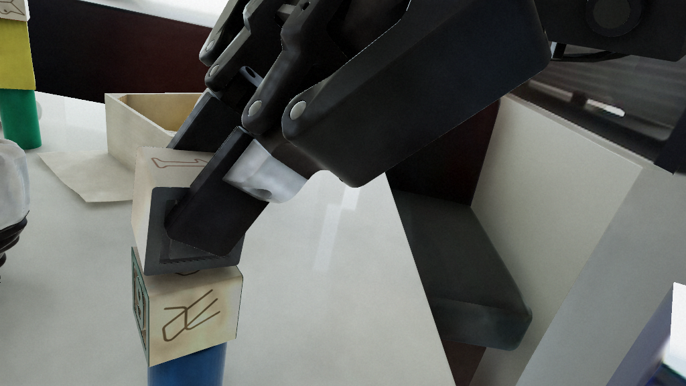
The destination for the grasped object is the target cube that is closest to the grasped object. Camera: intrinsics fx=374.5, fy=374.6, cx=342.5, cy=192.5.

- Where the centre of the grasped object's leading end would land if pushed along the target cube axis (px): (183, 252)
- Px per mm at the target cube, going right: 3.1
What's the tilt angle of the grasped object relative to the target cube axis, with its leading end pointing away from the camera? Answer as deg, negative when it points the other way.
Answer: 0
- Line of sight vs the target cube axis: 53°
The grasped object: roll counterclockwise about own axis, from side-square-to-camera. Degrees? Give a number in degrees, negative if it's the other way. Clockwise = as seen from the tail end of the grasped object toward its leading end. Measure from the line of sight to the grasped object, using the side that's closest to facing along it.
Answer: 17
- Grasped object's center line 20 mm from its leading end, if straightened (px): (185, 194)
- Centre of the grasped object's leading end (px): (184, 244)
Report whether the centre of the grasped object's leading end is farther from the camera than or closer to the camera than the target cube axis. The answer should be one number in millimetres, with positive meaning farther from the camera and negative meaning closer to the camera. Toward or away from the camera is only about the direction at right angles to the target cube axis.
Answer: 5
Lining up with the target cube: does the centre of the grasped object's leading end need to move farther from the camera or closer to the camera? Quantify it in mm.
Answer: 5 mm closer
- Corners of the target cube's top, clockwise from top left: (130, 245), (216, 231), (244, 276), (147, 298)
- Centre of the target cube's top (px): (186, 260)
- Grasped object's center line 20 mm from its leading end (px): (191, 195)
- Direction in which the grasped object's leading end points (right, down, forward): [-0.29, 0.88, 0.37]
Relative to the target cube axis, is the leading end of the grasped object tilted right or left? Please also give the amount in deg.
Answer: 6° left
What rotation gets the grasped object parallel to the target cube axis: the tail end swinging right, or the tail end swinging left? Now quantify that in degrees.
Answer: 6° left
